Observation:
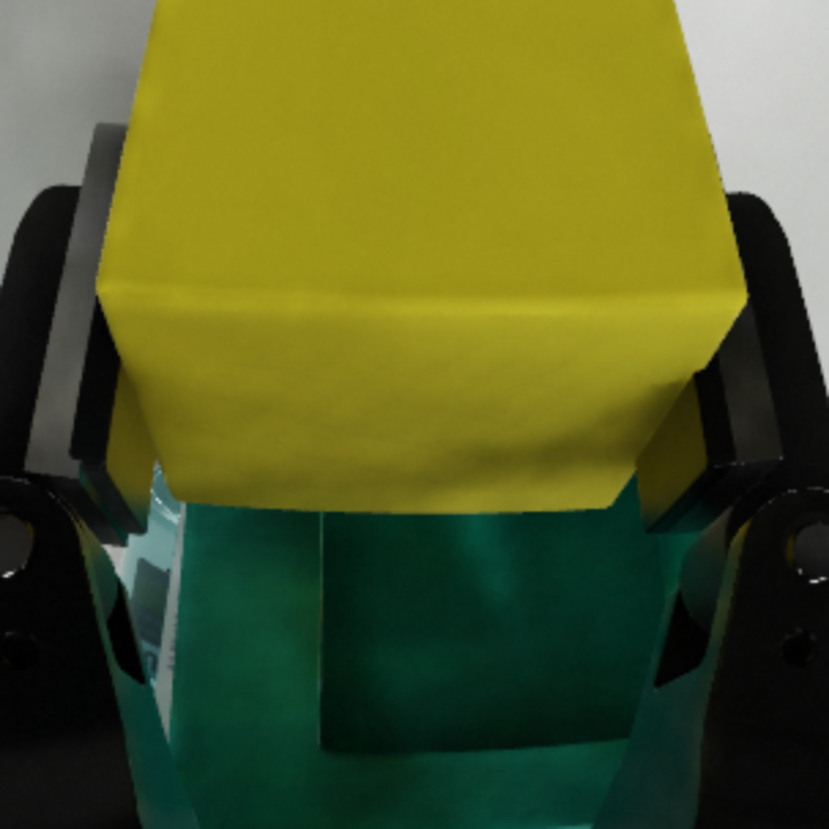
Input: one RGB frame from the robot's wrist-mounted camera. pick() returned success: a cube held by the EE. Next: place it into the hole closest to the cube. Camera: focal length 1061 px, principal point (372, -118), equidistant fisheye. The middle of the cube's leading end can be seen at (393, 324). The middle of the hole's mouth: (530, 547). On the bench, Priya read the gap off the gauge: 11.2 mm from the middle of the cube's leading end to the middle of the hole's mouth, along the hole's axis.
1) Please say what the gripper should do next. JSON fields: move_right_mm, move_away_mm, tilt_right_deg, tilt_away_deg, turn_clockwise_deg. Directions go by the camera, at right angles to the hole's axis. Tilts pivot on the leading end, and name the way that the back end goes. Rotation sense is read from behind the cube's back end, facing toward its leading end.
{"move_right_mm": 24.1, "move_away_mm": -19.8, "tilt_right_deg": 0, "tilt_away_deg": -1, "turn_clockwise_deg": -1}
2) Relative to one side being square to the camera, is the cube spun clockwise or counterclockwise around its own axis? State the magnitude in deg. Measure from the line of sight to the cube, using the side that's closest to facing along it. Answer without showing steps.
counterclockwise, 5°
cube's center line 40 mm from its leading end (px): (415, 123)
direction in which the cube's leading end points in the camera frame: [-0.03, 0.79, 0.62]
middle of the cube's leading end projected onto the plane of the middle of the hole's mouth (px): (389, 362)
